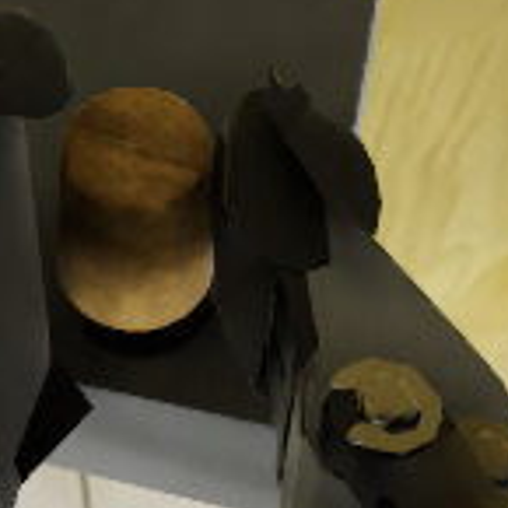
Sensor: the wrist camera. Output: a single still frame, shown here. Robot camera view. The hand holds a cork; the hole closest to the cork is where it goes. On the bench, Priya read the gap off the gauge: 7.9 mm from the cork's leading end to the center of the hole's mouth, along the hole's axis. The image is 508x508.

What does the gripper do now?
Tilt the cork's rear end 5 degrees left and 6 degrees away from the camera, pivoting on its leading end. Then guide it straight in.
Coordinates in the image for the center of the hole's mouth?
(142, 284)
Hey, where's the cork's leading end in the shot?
(135, 257)
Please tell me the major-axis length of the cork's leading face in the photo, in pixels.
158 px
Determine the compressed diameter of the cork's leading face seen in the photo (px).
144 px
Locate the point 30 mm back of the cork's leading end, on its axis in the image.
(136, 147)
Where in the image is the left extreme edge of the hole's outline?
(64, 299)
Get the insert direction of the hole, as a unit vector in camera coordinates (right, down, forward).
[0.12, 0.61, 0.78]
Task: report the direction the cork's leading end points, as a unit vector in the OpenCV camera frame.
[0.02, 0.55, 0.84]
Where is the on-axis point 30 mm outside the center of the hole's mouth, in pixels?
(119, 168)
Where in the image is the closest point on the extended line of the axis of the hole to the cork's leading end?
(136, 257)
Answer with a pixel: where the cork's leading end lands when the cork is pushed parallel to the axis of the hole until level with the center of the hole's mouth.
(140, 284)
